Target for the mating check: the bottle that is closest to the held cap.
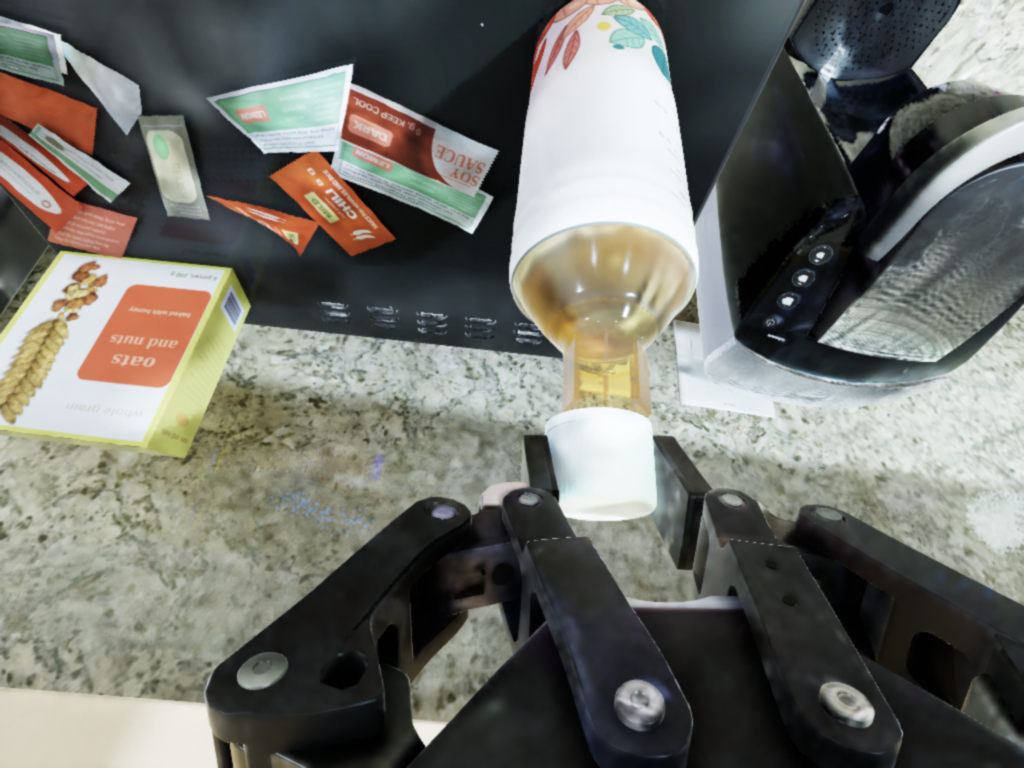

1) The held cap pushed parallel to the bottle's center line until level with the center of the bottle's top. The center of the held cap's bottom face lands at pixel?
(597, 414)
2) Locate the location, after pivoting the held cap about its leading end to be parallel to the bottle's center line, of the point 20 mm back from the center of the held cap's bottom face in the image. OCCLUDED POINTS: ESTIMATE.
(598, 491)
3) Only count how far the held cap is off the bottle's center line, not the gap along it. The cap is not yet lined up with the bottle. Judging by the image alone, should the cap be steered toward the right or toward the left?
Toward the right
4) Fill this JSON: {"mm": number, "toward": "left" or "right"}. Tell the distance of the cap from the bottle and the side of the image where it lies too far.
{"mm": 2.7, "toward": "left"}
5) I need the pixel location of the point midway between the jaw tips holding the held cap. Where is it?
(593, 464)
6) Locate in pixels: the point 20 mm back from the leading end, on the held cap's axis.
(598, 493)
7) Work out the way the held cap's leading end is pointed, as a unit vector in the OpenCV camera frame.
[0.06, -0.89, 0.45]
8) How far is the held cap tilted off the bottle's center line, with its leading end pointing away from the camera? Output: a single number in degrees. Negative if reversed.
-5
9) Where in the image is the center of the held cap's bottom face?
(597, 427)
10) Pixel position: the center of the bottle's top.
(606, 414)
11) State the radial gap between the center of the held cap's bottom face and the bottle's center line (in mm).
2.7 mm
